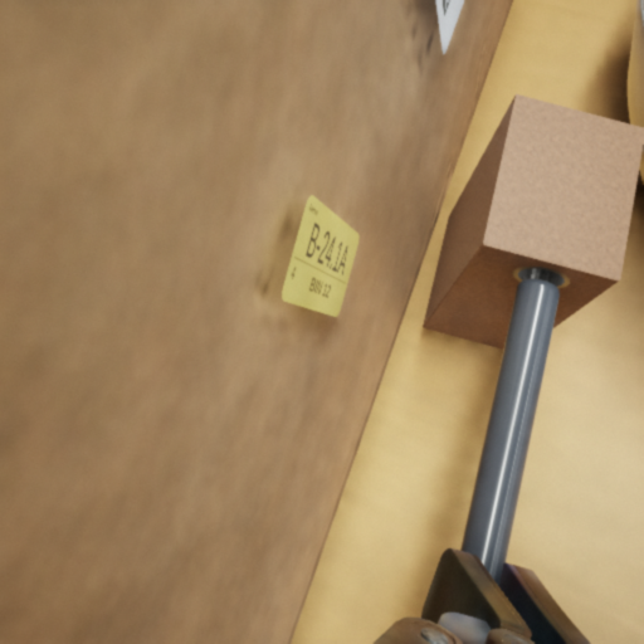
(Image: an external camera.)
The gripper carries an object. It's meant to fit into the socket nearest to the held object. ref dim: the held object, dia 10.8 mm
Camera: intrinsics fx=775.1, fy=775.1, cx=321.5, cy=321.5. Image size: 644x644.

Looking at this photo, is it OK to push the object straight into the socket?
Yes. It's lined up and straight, so push it straight in.
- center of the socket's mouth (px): (541, 278)
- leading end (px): (539, 284)
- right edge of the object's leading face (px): (560, 288)
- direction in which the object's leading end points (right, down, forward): [0.26, -0.94, 0.23]
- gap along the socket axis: 0.0019 m
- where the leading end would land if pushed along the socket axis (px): (540, 277)
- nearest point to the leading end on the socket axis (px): (539, 284)
